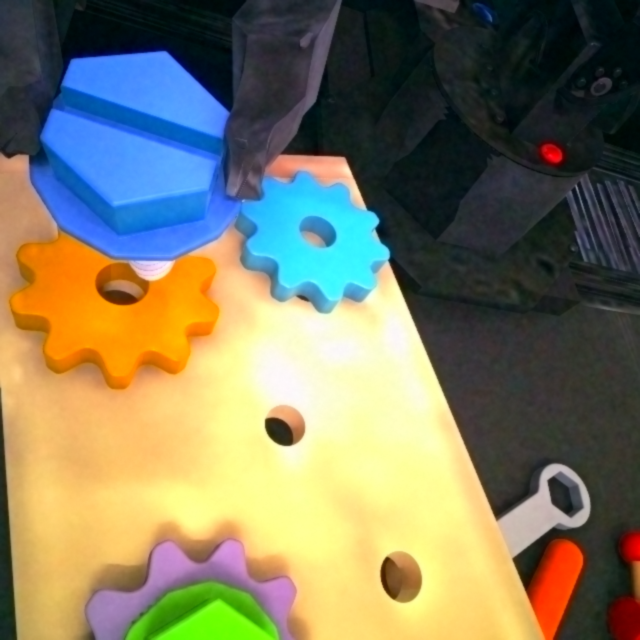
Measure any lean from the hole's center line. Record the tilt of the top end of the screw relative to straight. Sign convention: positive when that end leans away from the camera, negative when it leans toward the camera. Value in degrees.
-16°
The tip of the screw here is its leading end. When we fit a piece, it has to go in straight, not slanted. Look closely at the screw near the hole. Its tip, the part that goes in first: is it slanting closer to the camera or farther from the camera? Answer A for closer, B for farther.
B
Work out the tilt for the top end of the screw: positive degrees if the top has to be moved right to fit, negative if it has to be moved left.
+5°
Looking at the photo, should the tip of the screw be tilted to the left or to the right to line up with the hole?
To the left.
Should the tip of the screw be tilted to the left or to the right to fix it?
The tip should be tilted to the left.
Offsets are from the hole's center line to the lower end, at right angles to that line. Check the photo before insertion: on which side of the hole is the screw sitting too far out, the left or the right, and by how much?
The right, 7 mm
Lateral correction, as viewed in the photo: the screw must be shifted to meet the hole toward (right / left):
Left
